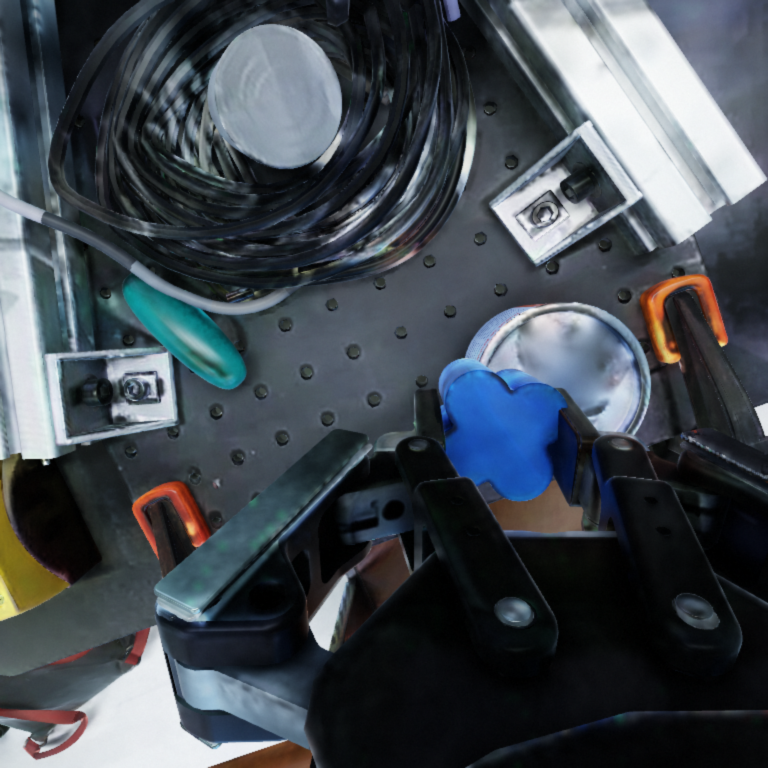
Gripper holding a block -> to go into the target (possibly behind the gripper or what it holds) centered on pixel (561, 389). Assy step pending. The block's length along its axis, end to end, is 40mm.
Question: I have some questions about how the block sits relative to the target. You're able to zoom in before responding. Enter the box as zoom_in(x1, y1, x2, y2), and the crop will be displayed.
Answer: zoom_in(240, 190, 690, 640)
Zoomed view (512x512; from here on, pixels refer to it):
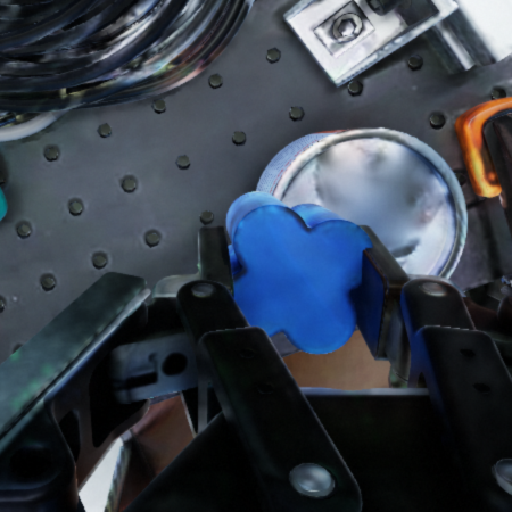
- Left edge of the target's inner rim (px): (276, 226)
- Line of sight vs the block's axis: 13°
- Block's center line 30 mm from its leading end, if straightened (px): (289, 273)
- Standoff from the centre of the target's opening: 2 mm
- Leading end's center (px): (275, 252)
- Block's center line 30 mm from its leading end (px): (289, 272)
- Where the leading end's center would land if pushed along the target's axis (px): (274, 251)
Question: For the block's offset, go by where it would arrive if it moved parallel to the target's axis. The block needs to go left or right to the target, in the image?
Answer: Right
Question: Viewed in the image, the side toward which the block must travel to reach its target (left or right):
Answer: Right
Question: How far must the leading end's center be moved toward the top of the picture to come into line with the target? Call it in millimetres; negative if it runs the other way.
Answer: 8
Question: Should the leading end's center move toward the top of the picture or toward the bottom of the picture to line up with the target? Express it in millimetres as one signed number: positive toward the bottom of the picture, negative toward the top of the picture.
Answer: -8
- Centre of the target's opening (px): (365, 227)
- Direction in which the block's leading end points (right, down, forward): [0.05, -0.14, 0.99]
